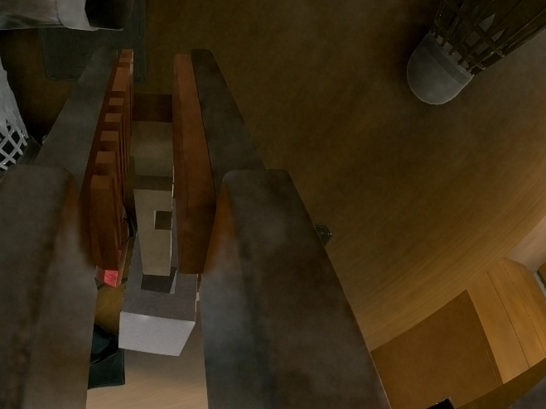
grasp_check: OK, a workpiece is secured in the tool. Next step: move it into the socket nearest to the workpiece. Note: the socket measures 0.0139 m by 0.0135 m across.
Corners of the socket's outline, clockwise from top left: (144, 262), (176, 267), (174, 294), (139, 289)
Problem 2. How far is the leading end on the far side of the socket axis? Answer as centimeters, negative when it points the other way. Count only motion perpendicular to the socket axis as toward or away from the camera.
-0.66
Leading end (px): (157, 264)
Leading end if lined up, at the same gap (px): (164, 250)
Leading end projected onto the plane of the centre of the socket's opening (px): (152, 290)
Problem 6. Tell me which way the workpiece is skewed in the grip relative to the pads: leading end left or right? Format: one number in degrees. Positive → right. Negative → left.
2
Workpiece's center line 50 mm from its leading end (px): (154, 177)
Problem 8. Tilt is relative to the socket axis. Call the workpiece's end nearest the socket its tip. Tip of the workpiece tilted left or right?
Right
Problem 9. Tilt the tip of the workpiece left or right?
Left
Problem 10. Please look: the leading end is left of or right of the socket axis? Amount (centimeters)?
Left, 0.16 cm
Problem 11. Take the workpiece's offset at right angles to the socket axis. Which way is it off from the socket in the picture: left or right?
Left
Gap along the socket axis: 2.01 cm
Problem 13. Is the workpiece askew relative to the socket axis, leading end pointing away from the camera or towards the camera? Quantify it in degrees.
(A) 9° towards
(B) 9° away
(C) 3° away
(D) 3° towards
B
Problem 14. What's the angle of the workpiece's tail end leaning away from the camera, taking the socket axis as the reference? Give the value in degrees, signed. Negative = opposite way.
-9
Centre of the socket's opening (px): (158, 278)
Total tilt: 11°
